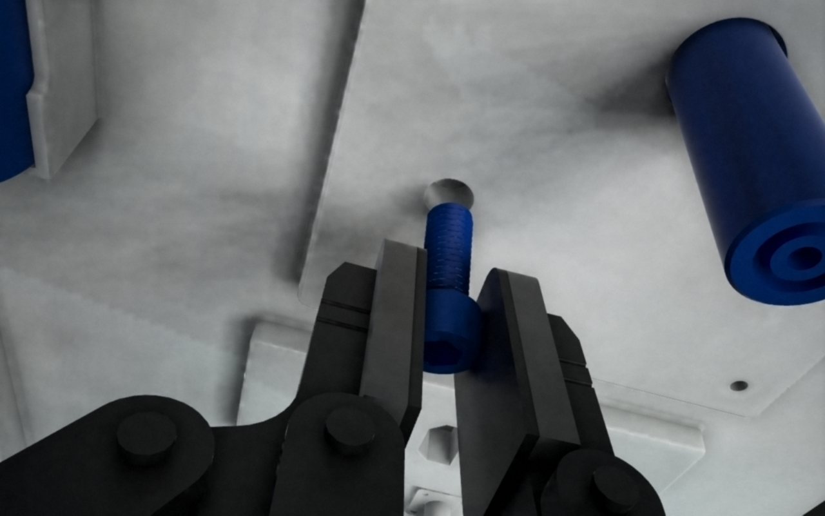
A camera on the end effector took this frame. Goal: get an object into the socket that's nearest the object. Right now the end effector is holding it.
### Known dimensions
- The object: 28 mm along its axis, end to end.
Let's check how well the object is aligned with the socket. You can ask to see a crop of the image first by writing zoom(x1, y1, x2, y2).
zoom(300, 170, 540, 410)
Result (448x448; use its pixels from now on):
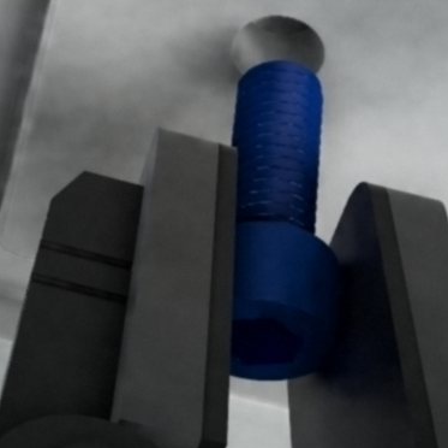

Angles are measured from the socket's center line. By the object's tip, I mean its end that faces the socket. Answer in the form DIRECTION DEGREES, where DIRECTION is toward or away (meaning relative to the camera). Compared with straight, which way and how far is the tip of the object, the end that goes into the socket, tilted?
toward 7

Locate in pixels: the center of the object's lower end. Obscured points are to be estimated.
(280, 90)

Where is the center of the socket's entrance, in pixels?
(277, 53)

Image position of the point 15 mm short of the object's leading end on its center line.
(269, 216)

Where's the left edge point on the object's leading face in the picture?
(237, 86)

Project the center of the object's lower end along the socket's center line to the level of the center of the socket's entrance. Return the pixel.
(284, 52)

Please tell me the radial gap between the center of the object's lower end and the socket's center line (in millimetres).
0.6

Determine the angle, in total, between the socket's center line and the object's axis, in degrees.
7
